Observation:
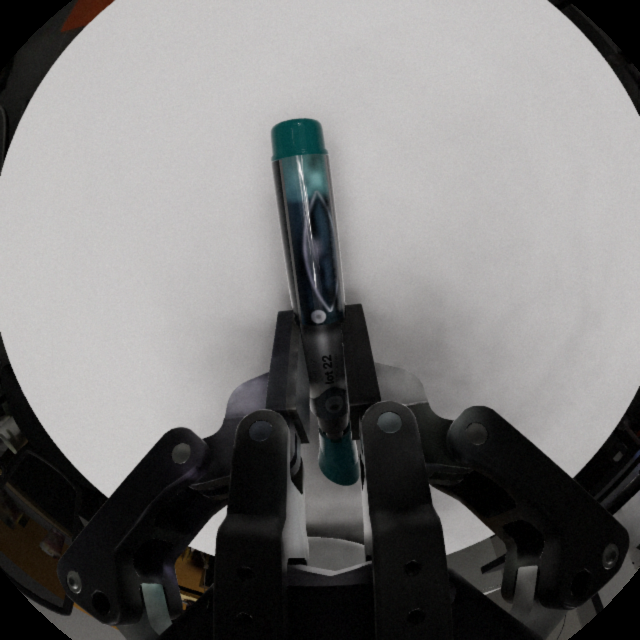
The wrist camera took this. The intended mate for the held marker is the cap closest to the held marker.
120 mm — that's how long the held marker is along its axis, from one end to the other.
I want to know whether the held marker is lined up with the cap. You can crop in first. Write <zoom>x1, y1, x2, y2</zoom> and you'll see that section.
<zoom>270, 370, 410, 510</zoom>
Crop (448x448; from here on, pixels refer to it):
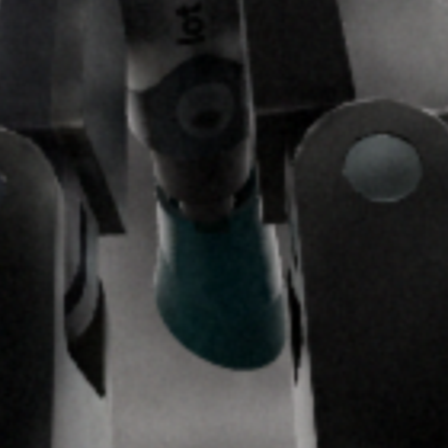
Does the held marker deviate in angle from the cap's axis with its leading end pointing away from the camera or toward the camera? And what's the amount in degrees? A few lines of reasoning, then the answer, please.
If it were straight, the held marker would be seen about 42° from end-on
It's seen about 37° from end-on
Its back end leans 42 - 37 = 5° toward the camera, so its leading end points away from the camera
Answer: Away, 5°
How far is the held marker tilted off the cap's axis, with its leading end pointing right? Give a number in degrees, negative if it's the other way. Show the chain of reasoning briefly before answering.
Leading end at [216, 227]
30 mm back along its center line: [197, 73]
If it were straight, that would be at [190, 61]
The difference has a component of 5.5 px right
At about 8.49 px/mm, that's 5.5 / 8.49 = 0.6 mm
Its back end leans asin(0.6 / 30) = 1° that way, so its leading end points left
Answer: -1
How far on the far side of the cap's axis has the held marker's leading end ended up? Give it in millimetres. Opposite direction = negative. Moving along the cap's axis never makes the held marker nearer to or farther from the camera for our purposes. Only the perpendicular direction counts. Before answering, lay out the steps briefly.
Leading end at [216, 227], cap at [210, 183]
Gap along the axis ≈ 0.8 mm
Pushed straight in, it lands at [216, 230]
Its miss has a component of 48.1 px toward the camera
Scale that way ≈ 4.95 px/mm
Offset = 48.1 / 4.95 = 9.7 mm
Answer: -9.7
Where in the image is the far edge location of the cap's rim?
[205, 152]
